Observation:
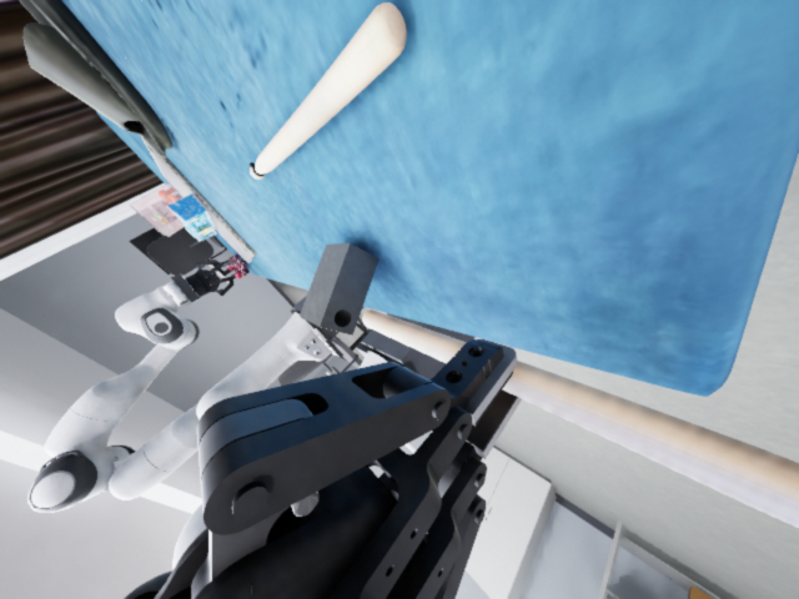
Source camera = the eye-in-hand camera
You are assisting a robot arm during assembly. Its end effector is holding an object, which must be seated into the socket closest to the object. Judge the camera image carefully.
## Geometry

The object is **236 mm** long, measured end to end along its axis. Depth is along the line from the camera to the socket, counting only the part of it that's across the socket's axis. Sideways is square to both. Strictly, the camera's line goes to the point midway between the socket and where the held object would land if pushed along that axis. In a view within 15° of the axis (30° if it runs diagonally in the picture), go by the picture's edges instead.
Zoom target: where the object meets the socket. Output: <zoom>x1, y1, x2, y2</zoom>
<zoom>300, 250, 430, 380</zoom>
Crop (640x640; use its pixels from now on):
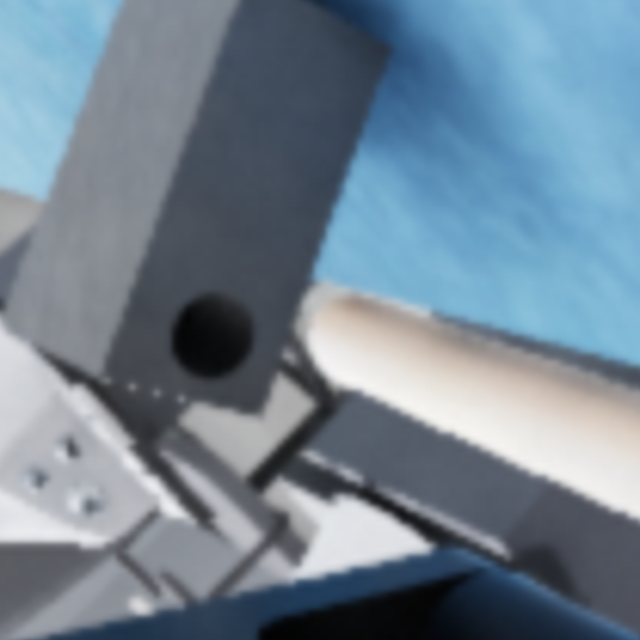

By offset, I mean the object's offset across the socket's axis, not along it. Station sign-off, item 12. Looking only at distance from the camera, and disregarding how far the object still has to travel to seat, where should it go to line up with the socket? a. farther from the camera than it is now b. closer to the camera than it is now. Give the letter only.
b

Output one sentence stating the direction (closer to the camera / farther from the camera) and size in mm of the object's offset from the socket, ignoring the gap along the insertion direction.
The object is 10.2 mm farther from the camera.

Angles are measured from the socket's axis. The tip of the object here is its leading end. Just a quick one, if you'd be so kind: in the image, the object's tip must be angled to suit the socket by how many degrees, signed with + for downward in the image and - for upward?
+2°

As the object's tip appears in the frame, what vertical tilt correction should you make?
Tip tilted down

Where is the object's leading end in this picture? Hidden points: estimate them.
(336, 331)

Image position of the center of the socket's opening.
(214, 335)

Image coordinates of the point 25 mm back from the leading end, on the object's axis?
(422, 366)

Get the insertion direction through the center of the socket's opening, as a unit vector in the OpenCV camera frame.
[-0.64, -0.13, 0.76]

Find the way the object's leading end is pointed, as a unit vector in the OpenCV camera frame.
[-0.63, -0.16, 0.76]

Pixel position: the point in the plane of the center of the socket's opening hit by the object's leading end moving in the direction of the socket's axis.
(277, 310)

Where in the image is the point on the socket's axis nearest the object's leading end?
(270, 358)

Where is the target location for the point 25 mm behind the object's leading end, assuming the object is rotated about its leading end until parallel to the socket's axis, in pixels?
(424, 361)
